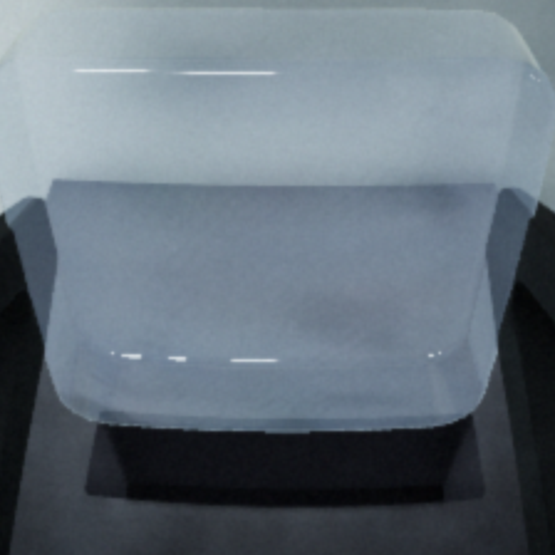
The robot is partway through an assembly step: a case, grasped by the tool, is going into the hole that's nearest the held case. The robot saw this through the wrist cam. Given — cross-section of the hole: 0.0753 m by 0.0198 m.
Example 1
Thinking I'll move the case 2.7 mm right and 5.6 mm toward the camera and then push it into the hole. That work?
No. Tilt the case's back end 6.1° toward the camera, pivoting on its leading end. Then make that move, and guide it straight in.
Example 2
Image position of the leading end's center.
[270, 397]
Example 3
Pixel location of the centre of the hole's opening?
[285, 461]
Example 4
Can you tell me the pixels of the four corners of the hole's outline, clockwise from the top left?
[99, 409], [472, 412], [486, 498], [83, 494]
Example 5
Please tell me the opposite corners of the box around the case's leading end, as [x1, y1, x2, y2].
[83, 355, 456, 427]
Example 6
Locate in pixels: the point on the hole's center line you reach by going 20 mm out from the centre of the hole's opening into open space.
[285, 413]
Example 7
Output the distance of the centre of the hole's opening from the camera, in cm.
14.9 cm
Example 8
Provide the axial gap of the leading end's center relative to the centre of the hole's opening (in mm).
16.2 mm
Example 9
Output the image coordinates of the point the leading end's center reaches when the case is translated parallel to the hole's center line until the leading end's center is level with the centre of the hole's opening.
[271, 437]
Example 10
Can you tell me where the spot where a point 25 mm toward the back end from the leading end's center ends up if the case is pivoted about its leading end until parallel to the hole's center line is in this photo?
[268, 316]
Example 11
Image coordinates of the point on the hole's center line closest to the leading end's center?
[285, 423]
